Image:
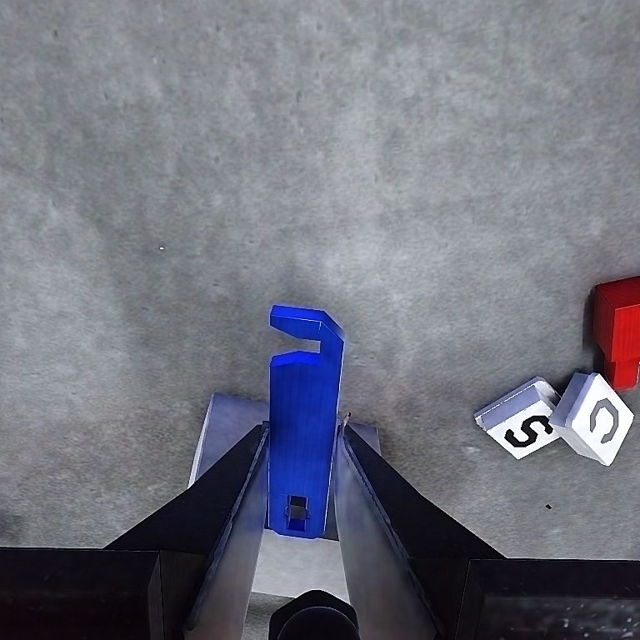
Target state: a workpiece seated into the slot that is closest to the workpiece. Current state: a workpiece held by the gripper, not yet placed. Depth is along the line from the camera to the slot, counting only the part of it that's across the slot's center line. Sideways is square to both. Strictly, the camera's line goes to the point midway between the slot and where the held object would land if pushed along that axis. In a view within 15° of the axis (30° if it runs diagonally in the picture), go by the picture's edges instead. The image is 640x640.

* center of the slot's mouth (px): [292, 497]
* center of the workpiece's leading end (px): [296, 531]
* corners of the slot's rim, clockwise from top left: [266, 484], [318, 494], [319, 509], [265, 500]
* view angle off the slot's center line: 39 degrees
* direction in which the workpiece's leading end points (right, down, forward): [-0.06, 0.82, 0.58]
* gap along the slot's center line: 6.3 mm
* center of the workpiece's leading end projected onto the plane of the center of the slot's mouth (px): [290, 543]
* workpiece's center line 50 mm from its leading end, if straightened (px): [356, 415]
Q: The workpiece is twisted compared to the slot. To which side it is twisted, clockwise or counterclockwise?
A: Clockwise
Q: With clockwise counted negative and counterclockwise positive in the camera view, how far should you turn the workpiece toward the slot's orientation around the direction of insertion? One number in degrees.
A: +8°
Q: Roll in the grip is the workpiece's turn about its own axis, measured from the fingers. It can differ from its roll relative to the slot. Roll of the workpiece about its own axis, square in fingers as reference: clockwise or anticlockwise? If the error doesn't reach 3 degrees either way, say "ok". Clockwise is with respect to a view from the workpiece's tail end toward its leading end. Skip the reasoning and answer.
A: clockwise
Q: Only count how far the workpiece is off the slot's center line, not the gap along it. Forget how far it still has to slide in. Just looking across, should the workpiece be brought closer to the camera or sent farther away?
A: farther away
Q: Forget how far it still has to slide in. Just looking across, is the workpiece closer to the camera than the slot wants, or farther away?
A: closer
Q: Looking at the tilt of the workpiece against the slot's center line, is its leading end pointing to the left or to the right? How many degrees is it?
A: right, 14 degrees
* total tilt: 15 degrees
